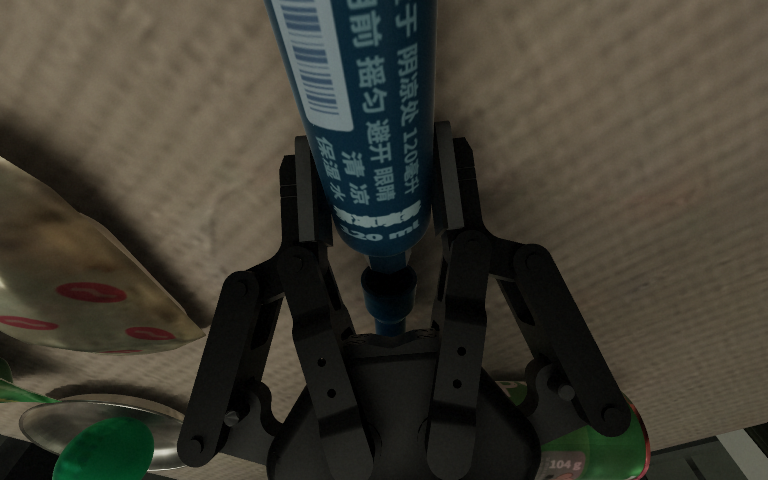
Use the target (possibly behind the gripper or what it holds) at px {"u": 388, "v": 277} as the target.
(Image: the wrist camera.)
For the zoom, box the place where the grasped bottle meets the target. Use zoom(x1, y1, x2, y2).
zoom(320, 70, 600, 350)
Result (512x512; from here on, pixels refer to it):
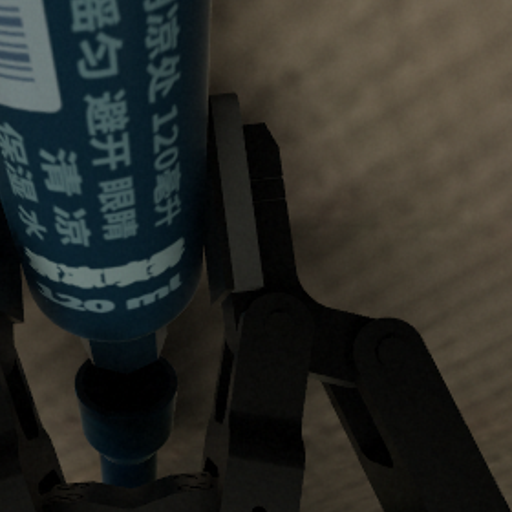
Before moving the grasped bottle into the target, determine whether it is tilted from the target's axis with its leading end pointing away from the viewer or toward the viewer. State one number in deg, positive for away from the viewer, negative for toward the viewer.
14
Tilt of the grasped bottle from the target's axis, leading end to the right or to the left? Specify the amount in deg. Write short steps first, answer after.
Leading end at [124, 337]
50 mm back along its center line: [103, 188]
If it were straight, that would be at [117, 155]
The difference has a component of 15.1 px to the left
At about 4.96 px/mm, that's 15.1 / 4.96 = 3.0 mm
Its tail end leans asin(3.0 / 50) = 3° that way, so its leading end points to the right
So: 3° right
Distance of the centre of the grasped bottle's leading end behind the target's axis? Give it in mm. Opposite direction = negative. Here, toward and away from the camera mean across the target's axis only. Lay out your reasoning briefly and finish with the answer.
Leading end at [124, 337], target at [126, 379]
Gap along the axis ≈ 12.9 mm
Pushed straight in, it lands at [125, 373]
Its miss has a component of 5.9 px away from the viewer
Scale that way ≈ 2.58 px/mm
Offset = 5.9 / 2.58 = 2.3 mm
So: 2.3
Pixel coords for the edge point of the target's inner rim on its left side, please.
[81, 381]
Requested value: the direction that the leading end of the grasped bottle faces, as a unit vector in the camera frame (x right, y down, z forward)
[0.09, 0.62, 0.78]
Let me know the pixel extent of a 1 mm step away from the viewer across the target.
2.6
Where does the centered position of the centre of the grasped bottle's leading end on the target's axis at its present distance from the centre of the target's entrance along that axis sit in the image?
[124, 343]
